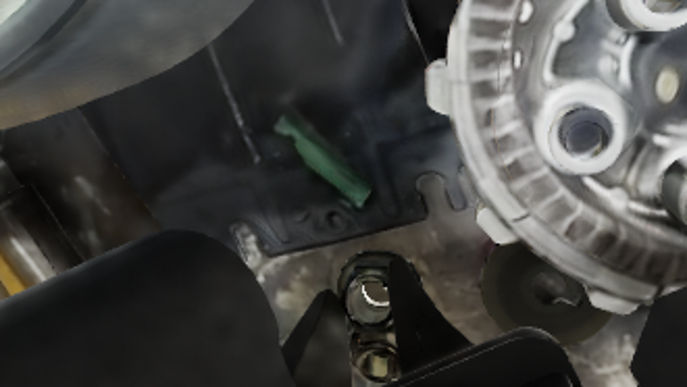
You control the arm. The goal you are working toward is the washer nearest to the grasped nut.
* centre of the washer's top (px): [379, 291]
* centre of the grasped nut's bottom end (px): [377, 292]
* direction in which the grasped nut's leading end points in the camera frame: [0.16, 0.09, 0.98]
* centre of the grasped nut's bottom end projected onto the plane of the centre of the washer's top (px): [380, 281]

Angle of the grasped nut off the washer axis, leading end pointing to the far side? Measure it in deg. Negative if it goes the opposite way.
15

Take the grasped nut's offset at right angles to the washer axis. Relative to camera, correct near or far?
Far

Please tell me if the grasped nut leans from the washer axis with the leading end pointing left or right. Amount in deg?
6° right
